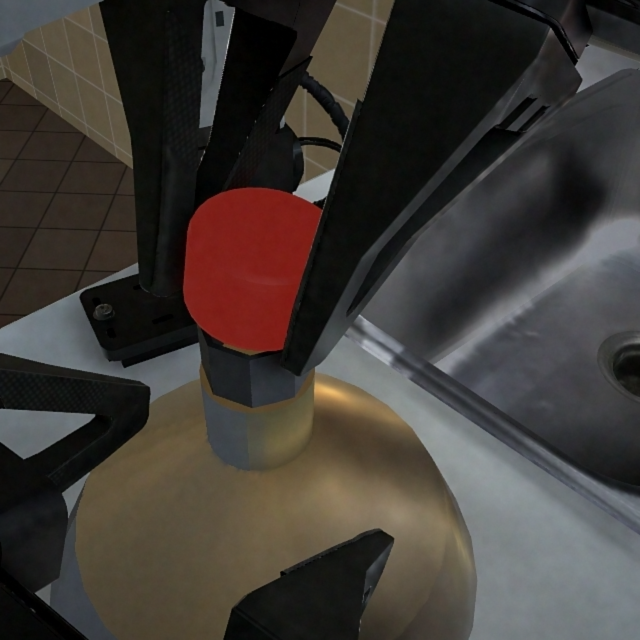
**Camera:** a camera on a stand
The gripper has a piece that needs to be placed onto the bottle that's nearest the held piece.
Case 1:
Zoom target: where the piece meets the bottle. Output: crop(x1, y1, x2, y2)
crop(170, 240, 370, 440)
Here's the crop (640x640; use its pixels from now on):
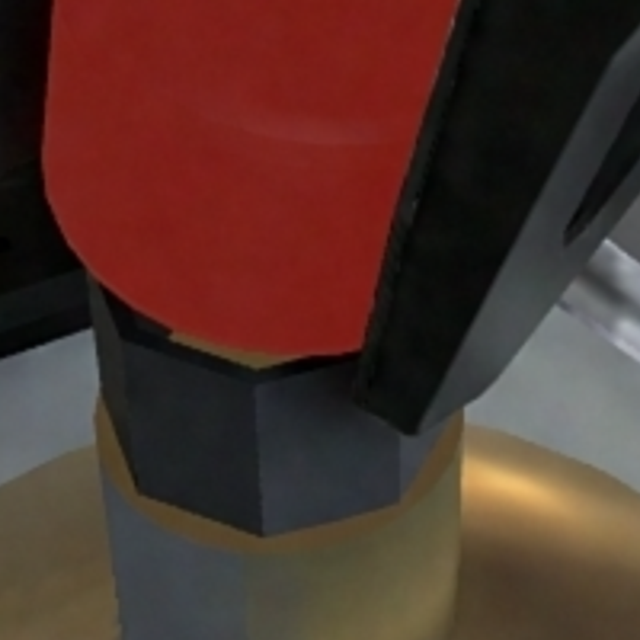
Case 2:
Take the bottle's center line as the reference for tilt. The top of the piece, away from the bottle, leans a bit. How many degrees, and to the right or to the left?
9.1° to the right
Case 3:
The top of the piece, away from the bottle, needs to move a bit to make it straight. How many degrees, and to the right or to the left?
9.1° to the left
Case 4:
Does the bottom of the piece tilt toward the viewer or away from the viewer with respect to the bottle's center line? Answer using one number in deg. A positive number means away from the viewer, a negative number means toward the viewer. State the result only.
2.8
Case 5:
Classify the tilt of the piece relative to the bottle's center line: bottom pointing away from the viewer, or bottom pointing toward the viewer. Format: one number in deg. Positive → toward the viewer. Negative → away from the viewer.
-2.8
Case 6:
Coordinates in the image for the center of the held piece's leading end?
(275, 195)
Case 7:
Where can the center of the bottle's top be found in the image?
(271, 247)
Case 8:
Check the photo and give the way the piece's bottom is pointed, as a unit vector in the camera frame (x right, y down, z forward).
[-0.18, 0.69, 0.70]
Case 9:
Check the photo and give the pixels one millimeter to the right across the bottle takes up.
14.2
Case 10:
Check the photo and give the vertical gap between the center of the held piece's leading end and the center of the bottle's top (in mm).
5.1
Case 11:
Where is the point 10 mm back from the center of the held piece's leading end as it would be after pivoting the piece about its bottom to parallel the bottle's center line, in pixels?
(269, 82)
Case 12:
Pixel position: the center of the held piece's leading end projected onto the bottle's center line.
(268, 193)
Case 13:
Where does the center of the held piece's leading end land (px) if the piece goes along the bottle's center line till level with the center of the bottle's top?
(277, 248)
